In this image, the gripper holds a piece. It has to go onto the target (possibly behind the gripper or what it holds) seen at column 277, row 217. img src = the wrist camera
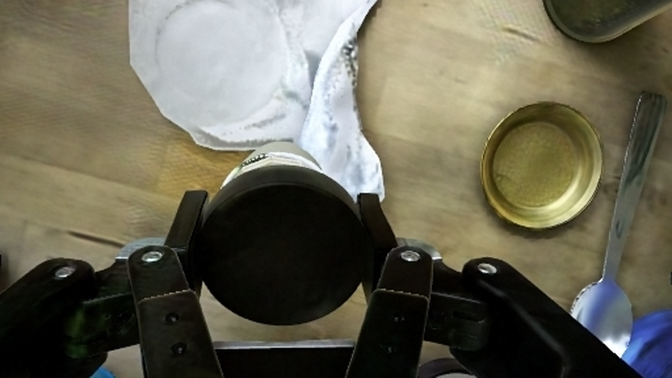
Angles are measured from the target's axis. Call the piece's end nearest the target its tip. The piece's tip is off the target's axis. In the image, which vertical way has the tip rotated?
Up

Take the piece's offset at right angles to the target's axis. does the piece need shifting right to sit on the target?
no
